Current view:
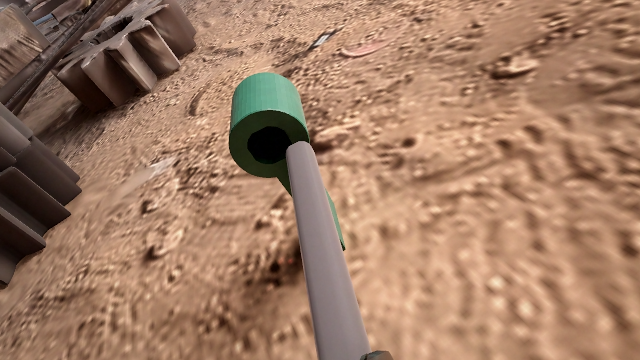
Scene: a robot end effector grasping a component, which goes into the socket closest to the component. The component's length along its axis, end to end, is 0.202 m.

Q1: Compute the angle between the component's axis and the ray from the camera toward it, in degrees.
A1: 29
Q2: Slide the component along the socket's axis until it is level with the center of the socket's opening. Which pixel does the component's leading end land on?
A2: (297, 140)
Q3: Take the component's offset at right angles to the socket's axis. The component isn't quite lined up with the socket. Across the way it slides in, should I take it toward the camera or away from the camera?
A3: away
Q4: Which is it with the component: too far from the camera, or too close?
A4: Too close to the camera, 1 mm.
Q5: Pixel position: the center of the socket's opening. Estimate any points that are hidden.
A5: (269, 145)
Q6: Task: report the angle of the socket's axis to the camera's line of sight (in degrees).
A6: 32
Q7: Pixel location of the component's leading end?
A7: (300, 154)
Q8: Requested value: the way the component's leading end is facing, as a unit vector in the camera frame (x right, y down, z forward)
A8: [-0.15, -0.53, 0.84]
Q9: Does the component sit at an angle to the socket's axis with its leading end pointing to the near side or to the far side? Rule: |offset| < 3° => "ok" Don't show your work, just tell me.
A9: Far side
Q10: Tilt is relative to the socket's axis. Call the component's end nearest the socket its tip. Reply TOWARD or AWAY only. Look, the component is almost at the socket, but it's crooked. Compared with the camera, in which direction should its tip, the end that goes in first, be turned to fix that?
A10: TOWARD
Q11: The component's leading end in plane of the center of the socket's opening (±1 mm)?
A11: No
